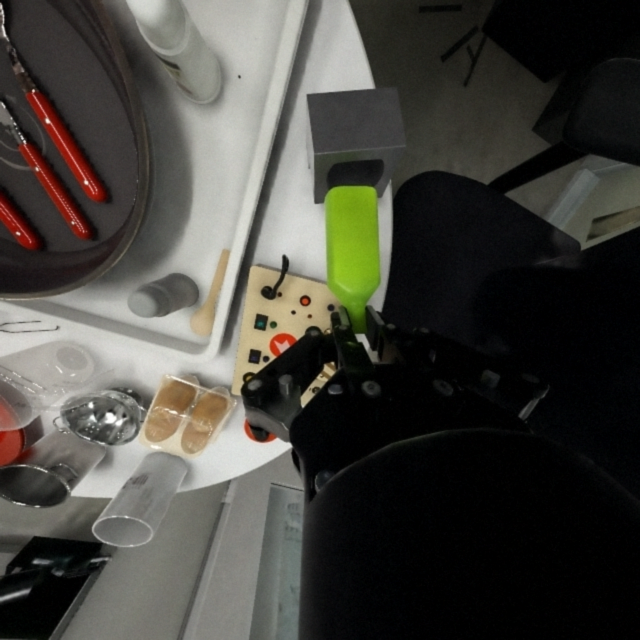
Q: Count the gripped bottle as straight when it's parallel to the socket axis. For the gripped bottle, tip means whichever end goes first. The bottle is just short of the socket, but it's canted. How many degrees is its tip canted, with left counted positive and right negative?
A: -5.5°
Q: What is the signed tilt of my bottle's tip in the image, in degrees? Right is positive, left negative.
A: 5.5°
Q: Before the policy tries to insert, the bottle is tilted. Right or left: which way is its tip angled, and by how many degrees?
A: Right, 5.5 degrees
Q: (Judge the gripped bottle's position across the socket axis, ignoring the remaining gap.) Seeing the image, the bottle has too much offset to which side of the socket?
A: The left
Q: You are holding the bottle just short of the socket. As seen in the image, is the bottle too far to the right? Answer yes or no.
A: No
